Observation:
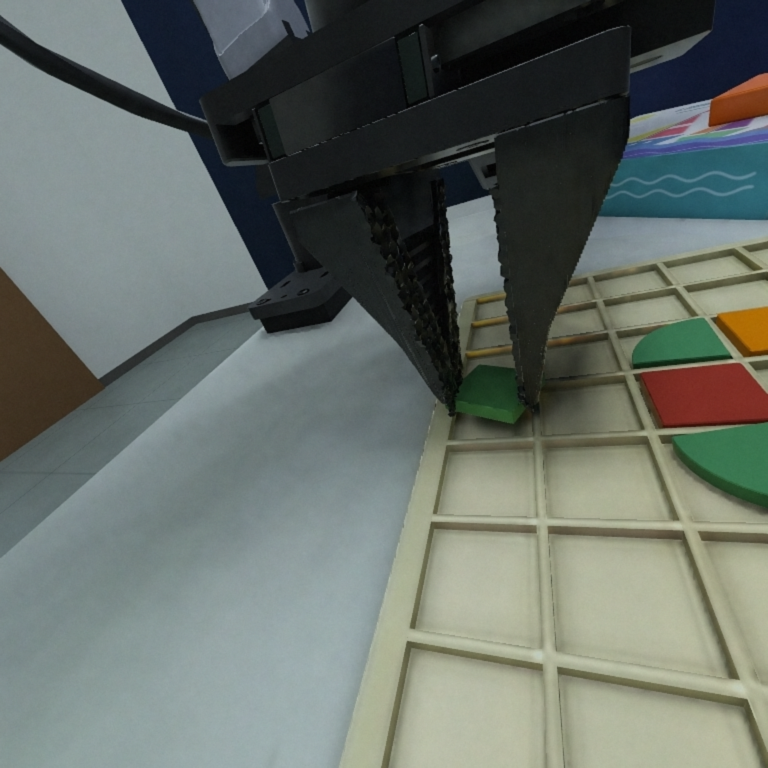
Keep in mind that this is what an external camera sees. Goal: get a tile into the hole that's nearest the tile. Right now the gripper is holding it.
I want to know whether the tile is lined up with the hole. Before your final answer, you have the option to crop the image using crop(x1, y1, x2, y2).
crop(400, 310, 580, 490)
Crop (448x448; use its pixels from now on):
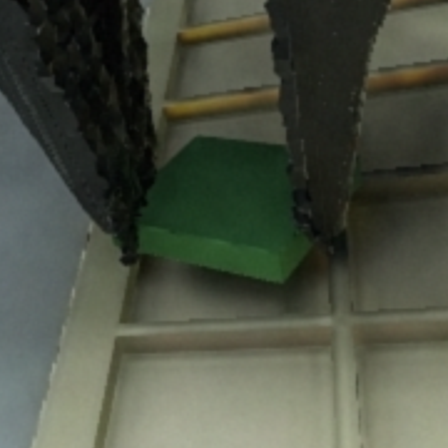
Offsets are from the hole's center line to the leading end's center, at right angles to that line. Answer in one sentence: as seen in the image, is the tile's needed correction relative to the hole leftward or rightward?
Its needed correction is leftward.
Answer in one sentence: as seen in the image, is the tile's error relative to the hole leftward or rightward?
Its error is rightward.
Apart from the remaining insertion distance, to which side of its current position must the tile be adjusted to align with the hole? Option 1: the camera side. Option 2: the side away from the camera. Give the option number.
1
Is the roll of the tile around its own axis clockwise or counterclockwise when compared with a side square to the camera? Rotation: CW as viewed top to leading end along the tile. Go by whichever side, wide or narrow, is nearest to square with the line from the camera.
clockwise
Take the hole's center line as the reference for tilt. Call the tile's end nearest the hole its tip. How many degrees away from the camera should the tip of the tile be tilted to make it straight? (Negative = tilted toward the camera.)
4.6°
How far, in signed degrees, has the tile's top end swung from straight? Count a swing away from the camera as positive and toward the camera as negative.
+4.6°
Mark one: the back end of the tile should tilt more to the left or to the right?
left
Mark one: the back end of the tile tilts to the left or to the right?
right
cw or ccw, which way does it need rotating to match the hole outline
ccw
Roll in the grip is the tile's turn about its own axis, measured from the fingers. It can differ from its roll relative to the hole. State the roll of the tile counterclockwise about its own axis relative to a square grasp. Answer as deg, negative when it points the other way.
-17.8
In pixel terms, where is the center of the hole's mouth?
(225, 251)
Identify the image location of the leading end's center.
(236, 214)
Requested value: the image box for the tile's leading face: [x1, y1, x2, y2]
[111, 160, 363, 285]
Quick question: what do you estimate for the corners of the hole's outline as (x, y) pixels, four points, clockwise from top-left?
(141, 203), (325, 184), (332, 314), (117, 324)
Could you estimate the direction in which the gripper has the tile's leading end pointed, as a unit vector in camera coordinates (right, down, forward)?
[0.26, 0.85, 0.45]
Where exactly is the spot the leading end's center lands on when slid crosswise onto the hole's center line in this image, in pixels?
(221, 232)
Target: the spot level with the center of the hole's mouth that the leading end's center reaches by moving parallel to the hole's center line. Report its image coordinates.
(240, 234)
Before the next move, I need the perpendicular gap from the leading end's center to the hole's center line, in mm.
4.2 mm
